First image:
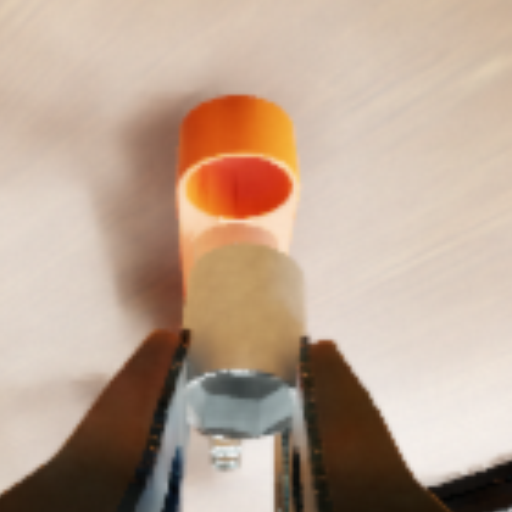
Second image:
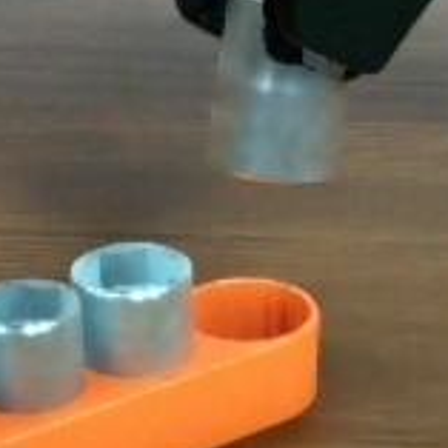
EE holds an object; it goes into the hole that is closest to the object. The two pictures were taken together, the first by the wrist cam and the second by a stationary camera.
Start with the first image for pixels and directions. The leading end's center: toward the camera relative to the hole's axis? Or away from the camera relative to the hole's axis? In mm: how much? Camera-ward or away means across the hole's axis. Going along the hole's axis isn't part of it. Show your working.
The first image: leading end at (246, 281), hole at (238, 189)
The second image: leading end at (270, 171), hole at (246, 309)
Let g be the gap along the axis, d the offset away from the first image's camera, and s the offset to the right in the first image
s ≈ 0.6 mm
In the first image it looks 12.5 mm out along the axis: 0.81 g + 0.59 d = 12.5
In the second image it looks 16.6 mm out along the axis: 0.89 g - 0.29 d - 0.36 s = 16.6
Solving: g = 17.8 mm, d = -3.3 mm
Answer: toward, 3.3 mm

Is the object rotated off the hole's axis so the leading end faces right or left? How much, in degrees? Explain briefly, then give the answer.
Leading end at (246, 281)
20 mm back along its center line: (241, 403)
If it were straight, that would be at (252, 421)
The difference has a component of 9.9 px left
At about 8.28 px/mm, that's 9.9 / 8.28 = 1.2 mm
Its tail end leans asin(1.2 / 20) = 3° that way, so its leading end points right
Answer: right, 3 degrees

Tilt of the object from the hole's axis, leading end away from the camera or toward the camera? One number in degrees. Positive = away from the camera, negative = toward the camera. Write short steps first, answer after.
If it were straight, the object would be seen about 61° from end-on
It's seen about 47° from end-on
Its tail end leans 61 - 47 = 14° toward the camera, so its leading end points away from the camera
Answer: +14

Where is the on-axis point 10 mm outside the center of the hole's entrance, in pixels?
(240, 245)

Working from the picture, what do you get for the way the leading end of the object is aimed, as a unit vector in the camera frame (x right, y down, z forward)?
[0.02, -0.61, 0.79]

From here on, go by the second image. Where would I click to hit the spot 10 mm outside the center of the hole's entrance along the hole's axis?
(245, 236)

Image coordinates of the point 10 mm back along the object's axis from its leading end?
(282, 88)

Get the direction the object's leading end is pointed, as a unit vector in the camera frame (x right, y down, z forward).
[-0.14, 0.95, 0.29]

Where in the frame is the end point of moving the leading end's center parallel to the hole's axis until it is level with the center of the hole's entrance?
(270, 303)

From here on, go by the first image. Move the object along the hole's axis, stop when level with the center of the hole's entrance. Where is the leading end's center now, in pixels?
(242, 175)

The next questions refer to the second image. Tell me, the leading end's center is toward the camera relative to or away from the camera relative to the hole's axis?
away

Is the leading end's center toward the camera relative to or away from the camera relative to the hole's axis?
away
